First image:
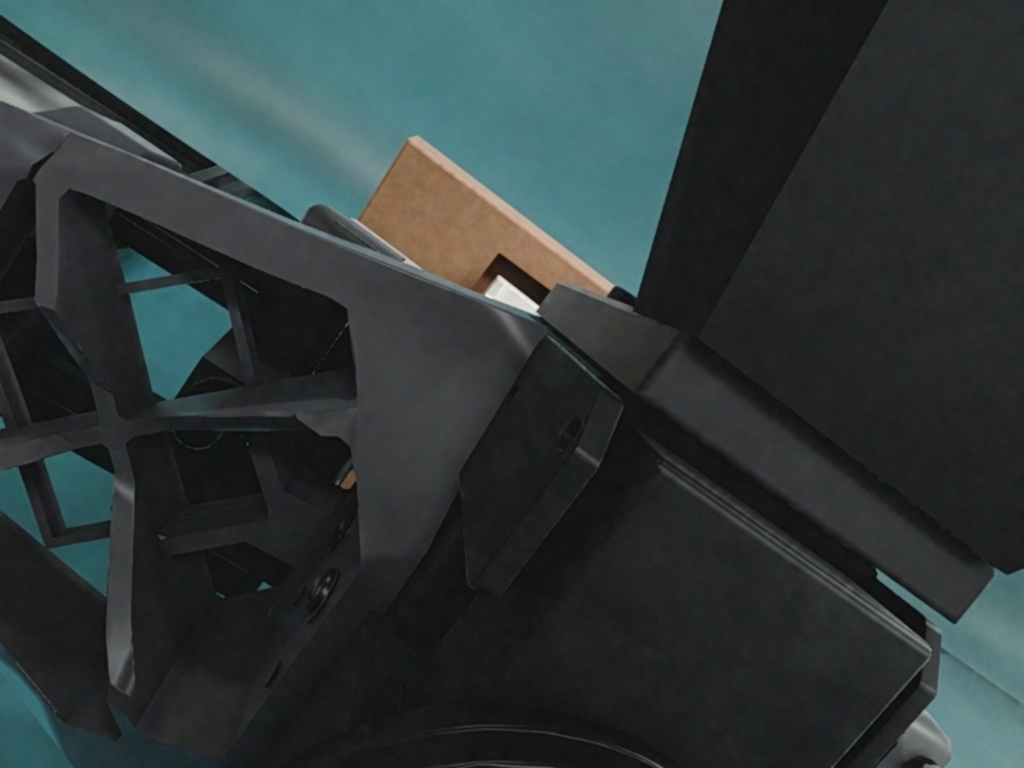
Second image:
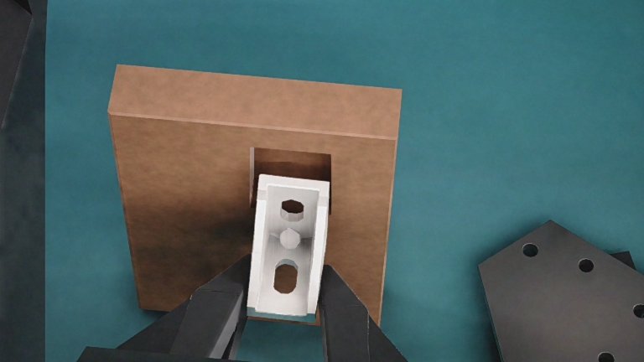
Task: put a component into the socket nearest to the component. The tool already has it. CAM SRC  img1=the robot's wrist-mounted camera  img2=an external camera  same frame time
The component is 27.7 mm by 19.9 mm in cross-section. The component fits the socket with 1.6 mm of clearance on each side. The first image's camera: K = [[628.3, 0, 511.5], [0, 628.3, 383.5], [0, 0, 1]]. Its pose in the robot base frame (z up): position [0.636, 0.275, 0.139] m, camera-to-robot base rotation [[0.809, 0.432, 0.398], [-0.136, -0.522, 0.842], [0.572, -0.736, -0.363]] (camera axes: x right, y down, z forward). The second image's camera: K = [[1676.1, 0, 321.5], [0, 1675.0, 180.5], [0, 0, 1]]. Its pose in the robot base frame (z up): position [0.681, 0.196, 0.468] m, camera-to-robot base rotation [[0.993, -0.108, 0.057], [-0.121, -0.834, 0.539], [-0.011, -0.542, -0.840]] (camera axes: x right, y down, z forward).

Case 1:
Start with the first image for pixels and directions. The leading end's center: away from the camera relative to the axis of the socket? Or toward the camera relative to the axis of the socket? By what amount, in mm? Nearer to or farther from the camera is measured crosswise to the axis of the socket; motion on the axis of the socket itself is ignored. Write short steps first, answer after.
The first image: leading end at (494, 331), socket at (497, 315)
The second image: leading end at (292, 205), socket at (290, 181)
Let g be the gap along the axis, d the offset away from the first image's camera, and s the offset to the right in the first image
s ≈ 0.0 mm
In the first image it looks 4.7 mm out along the axis: 0.32 g + 0.95 d = 4.7
In the second image it looks 6.4 mm out along the axis: 0.84 g + 0.47 d - 0.26 s = 6.4
Solving: g = 6.0 mm, d = 2.9 mm
Answer: Away, 2.9 mm

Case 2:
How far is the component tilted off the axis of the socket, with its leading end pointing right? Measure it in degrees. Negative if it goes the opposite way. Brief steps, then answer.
Leading end at (494, 331)
10 mm back along its center line: (492, 342)
If it were straight, that would be at (492, 343)
The difference has a component of 0.4 px right
At about 3.62 px/mm, that's 0.4 / 3.62 = 0.1 mm
Its back end leans asin(0.1 / 10) = 1° that way, so its leading end points left
Answer: -1

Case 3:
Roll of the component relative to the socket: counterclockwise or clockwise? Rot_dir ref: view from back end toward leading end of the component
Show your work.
Across its leading end, its midline runs from (467, 310) to (521, 351)
Matched to the socket, that would run from (466, 311) to (522, 350)
So it's rolled about 2° clockwise
Answer: Clockwise
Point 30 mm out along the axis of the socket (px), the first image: (490, 352)
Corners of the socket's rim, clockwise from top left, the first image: (497, 250), (560, 297), (498, 374), (437, 332)
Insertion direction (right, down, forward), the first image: [0.04, -0.42, 0.91]
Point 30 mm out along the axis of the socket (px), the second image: (278, 277)
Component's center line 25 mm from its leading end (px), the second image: (282, 284)
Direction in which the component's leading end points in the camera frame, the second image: [0.10, -0.83, 0.56]
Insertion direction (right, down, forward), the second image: [0.10, -0.84, 0.54]
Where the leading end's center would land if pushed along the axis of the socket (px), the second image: (295, 187)
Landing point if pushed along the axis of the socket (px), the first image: (496, 324)

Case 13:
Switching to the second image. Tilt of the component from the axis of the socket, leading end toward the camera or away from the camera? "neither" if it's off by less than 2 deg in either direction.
neither
